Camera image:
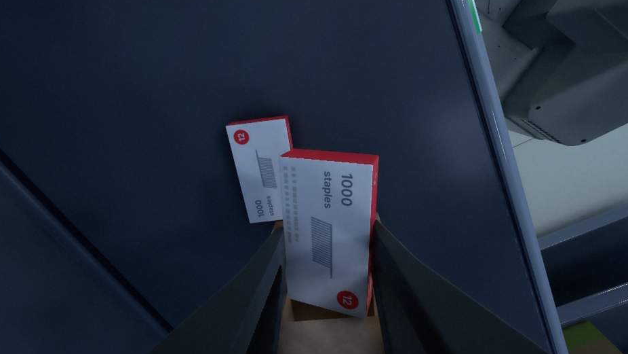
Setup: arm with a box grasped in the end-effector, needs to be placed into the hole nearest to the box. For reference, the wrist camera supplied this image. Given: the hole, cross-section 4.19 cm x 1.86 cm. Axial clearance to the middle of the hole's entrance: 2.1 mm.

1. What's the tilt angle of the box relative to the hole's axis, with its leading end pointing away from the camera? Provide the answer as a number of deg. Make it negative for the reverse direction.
-1

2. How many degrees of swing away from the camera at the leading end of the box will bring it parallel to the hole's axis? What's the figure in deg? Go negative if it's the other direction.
1

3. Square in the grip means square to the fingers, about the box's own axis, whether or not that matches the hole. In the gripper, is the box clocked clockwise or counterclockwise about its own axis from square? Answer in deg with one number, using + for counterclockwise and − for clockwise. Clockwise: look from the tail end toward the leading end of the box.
-20

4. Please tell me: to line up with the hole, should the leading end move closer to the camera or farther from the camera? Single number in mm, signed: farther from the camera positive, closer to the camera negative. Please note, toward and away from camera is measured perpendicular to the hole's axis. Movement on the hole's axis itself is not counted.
0.1

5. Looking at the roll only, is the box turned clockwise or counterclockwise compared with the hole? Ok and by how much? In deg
clockwise, 18 degrees

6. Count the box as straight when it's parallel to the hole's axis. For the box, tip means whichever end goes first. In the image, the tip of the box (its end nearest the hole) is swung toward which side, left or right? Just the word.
left

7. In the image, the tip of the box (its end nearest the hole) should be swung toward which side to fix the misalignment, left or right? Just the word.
right

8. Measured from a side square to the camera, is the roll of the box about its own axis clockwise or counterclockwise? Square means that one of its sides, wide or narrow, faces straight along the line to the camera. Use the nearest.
clockwise

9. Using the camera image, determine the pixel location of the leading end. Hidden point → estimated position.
[329, 298]

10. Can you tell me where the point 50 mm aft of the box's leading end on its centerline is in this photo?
[328, 197]

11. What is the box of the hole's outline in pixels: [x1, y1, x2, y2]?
[281, 282, 378, 322]

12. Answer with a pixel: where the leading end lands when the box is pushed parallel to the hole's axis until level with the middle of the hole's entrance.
[330, 301]
